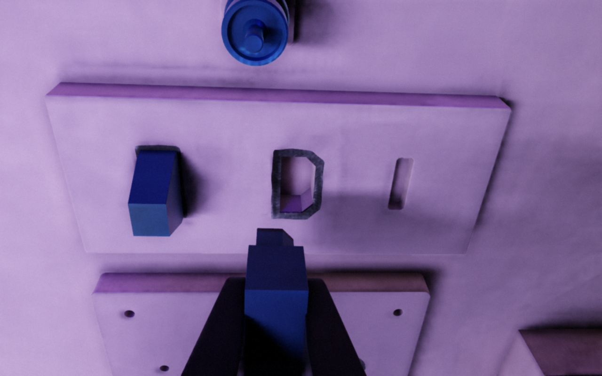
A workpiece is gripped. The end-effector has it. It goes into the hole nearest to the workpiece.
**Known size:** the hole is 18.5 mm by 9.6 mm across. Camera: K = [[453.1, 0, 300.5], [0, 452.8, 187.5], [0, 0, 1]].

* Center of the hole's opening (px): (297, 186)
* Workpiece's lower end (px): (274, 260)
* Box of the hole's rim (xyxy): [279, 156, 315, 213]
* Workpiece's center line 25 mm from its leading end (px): (274, 333)
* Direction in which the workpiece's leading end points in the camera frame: [-0.06, -0.41, 0.91]
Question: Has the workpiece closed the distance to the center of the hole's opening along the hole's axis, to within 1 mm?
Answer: No
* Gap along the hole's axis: 24.2 mm
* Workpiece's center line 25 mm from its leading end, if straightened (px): (274, 348)
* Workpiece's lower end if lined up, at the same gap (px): (302, 241)
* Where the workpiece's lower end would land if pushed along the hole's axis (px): (273, 203)
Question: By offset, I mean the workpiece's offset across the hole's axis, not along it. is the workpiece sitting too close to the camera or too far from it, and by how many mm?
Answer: too far from the camera, 5.3 mm
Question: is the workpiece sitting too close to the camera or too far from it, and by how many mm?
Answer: too far from the camera, 5.3 mm
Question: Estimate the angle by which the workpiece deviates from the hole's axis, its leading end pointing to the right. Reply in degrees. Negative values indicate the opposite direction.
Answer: 0
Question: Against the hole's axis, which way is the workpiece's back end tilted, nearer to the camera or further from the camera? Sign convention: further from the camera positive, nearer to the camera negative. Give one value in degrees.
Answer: -9
